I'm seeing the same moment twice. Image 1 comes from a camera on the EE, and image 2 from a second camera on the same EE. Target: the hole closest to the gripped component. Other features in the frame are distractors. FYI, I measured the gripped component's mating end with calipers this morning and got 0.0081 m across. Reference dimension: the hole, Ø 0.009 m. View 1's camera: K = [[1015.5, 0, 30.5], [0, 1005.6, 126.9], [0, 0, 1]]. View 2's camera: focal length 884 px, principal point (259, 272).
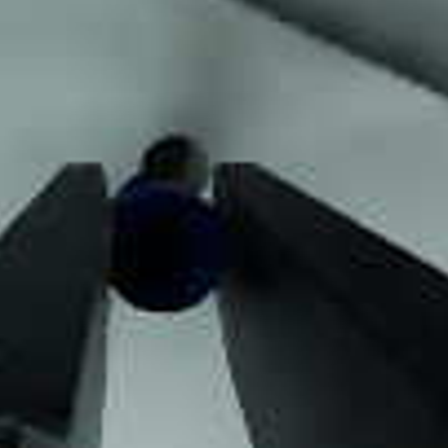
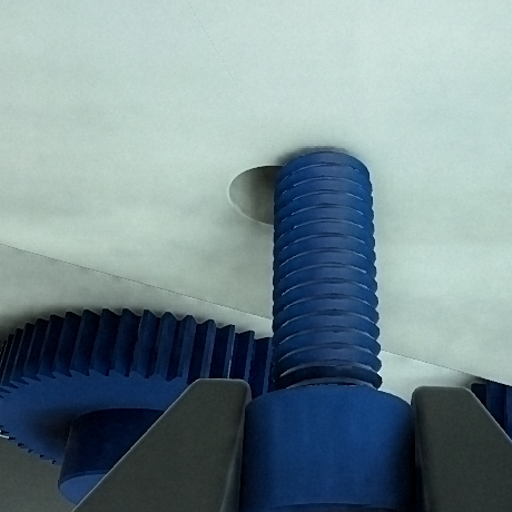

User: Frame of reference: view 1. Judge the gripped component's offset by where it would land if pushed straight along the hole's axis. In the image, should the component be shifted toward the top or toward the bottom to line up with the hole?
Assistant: Toward the top
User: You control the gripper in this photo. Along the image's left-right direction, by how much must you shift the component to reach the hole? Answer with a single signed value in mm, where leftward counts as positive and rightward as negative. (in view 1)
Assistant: -3.8 mm
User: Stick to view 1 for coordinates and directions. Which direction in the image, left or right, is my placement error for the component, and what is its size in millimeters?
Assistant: Left, 3.8 mm
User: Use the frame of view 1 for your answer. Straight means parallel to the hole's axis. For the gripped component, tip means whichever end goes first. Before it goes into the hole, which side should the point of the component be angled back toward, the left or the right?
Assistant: It should be angled back toward the left.
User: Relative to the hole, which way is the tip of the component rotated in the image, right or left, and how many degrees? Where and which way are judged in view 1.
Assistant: Right, 6 degrees
